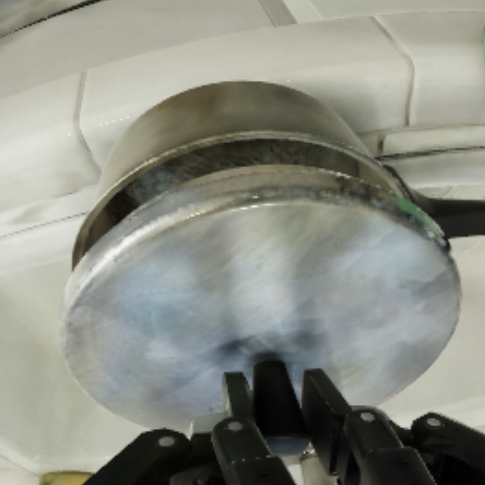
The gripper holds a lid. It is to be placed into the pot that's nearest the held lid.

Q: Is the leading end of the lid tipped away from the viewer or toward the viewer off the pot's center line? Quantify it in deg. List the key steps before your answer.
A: If it were straight, the lid would be seen about 57° from end-on
It's seen about 52° from end-on
Its back end leans 57 - 52 = 5° toward the viewer, so its leading end points away from the viewer
Answer: 5° away
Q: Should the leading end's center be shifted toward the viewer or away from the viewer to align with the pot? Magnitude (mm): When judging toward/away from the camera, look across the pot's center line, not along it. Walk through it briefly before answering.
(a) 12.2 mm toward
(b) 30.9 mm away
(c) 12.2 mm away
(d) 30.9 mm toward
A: Leading end at (259, 309), pot at (249, 276)
Gap along the axis ≈ 26.3 mm
Pushed straight in, it lands at (250, 259)
Its miss has a component of 16.9 px toward the viewer
Scale that way ≈ 1.38 px/mm
Offset = 16.9 / 1.38 = 12.2 mm
Answer: c
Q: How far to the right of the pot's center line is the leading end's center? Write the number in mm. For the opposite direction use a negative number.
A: +1.9
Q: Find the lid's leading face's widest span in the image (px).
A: 346
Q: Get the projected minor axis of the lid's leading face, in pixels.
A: 227
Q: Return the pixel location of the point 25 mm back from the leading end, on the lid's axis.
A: (268, 362)
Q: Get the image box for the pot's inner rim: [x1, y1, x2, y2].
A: [77, 139, 412, 357]
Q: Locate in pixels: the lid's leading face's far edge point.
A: (271, 391)
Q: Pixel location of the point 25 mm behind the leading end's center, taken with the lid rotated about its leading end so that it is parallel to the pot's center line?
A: (268, 365)
